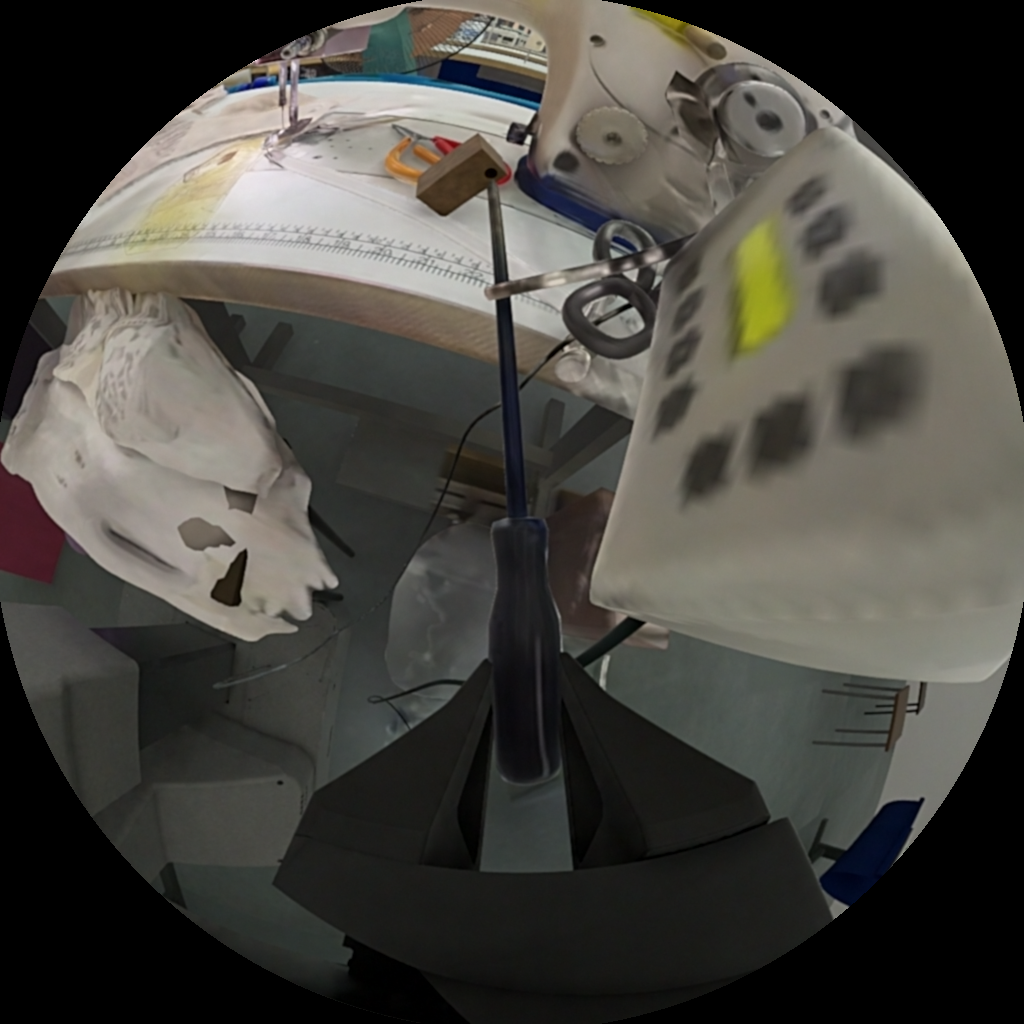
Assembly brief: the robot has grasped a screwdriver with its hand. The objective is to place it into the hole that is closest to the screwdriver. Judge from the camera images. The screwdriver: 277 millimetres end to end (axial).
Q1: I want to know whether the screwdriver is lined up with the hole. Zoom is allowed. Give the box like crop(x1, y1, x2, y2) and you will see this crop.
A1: crop(460, 140, 560, 240)
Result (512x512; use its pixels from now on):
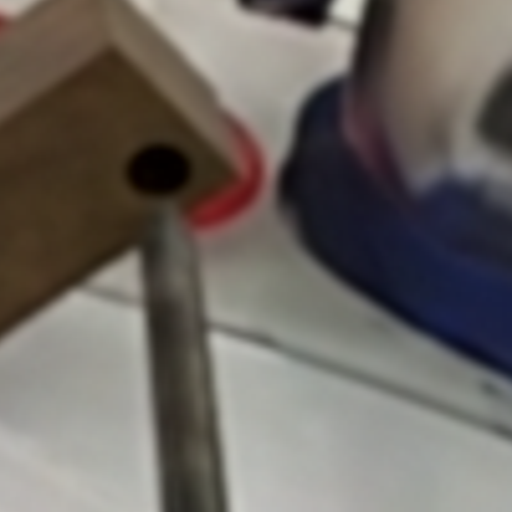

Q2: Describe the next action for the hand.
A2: Swing the screwdriver's back end 4° right and 3° towards the camera, pivoting on its leading end. Shift the screwdriver 3.5 mm towards the camera. Then slide it straight in.
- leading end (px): (164, 205)
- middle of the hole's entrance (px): (158, 171)
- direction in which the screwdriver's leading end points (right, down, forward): [-0.06, -0.99, 0.15]
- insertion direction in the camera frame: [-0.13, -0.97, 0.20]
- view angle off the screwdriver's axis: 28°
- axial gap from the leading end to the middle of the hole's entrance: 2.8 mm
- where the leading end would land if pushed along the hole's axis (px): (162, 196)
